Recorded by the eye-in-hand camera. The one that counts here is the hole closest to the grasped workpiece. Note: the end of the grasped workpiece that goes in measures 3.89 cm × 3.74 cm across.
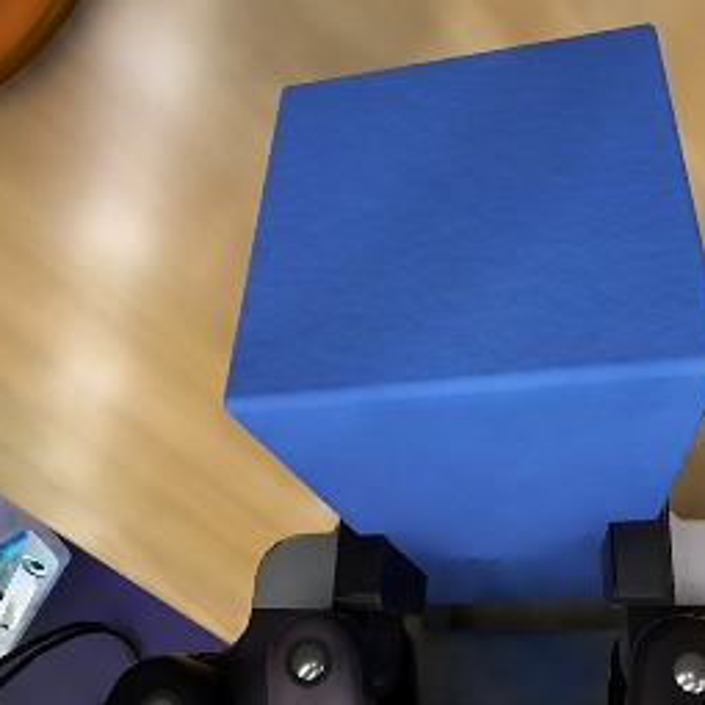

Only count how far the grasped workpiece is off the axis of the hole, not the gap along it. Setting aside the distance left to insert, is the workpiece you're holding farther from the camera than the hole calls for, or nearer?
Farther
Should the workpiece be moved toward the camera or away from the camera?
toward the camera
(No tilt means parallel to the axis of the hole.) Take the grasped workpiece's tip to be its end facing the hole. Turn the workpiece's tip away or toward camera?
toward
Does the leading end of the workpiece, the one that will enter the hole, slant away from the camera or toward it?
away
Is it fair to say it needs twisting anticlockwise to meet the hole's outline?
No
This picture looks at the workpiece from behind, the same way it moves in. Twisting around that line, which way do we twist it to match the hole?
Clockwise.
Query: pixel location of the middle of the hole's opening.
(527, 534)
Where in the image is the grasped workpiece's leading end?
(519, 511)
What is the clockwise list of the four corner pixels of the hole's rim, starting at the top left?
(441, 463), (620, 452), (641, 629), (419, 630)
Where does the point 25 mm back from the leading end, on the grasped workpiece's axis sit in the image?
(508, 458)
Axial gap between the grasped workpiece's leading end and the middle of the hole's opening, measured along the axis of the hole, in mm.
5.5 mm
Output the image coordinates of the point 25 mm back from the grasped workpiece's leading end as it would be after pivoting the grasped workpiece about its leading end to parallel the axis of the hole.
(505, 427)
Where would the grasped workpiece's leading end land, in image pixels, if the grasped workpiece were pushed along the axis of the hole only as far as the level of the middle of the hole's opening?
(521, 526)
